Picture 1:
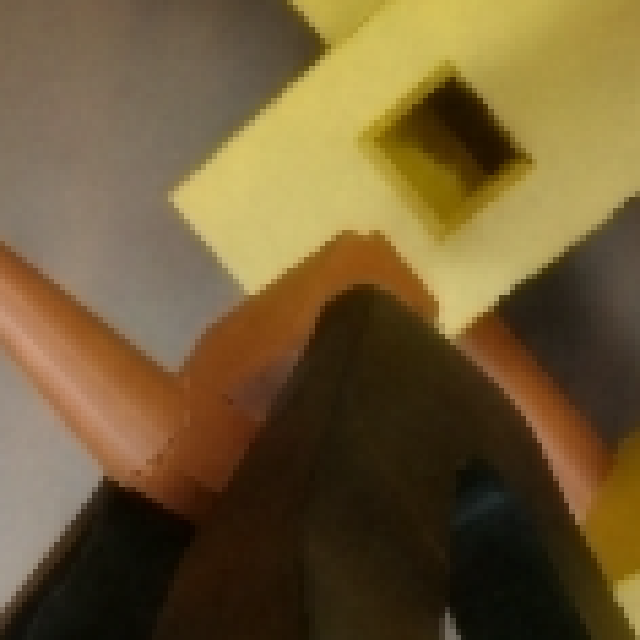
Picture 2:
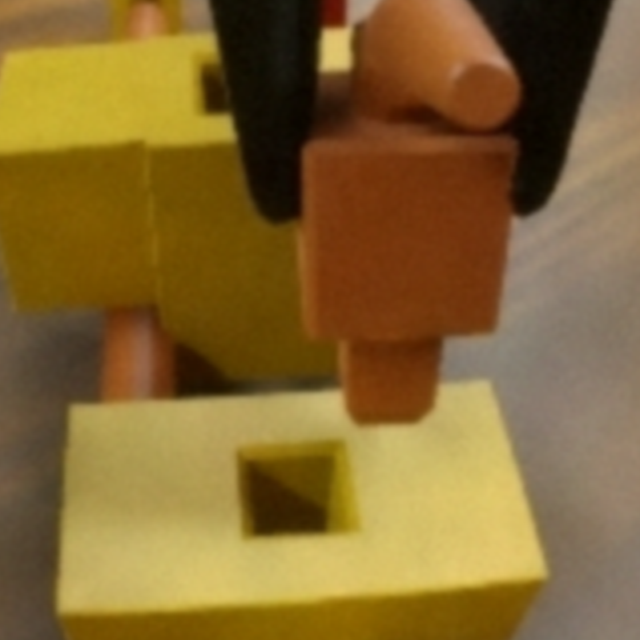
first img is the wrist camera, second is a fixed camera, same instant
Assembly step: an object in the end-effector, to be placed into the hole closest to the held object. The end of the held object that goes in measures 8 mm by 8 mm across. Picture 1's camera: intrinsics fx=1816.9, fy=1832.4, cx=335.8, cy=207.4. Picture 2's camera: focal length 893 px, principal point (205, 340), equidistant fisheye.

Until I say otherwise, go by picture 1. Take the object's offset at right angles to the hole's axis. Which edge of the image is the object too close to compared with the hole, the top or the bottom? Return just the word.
bottom
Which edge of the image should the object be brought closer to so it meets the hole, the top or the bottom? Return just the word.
top
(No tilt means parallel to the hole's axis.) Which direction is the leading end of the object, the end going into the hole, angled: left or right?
left
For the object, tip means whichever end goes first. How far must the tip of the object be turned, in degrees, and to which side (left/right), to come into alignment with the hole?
8 degrees, right
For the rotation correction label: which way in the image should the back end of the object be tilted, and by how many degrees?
Left, 8°
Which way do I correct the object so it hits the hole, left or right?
right
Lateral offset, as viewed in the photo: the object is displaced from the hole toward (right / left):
Left
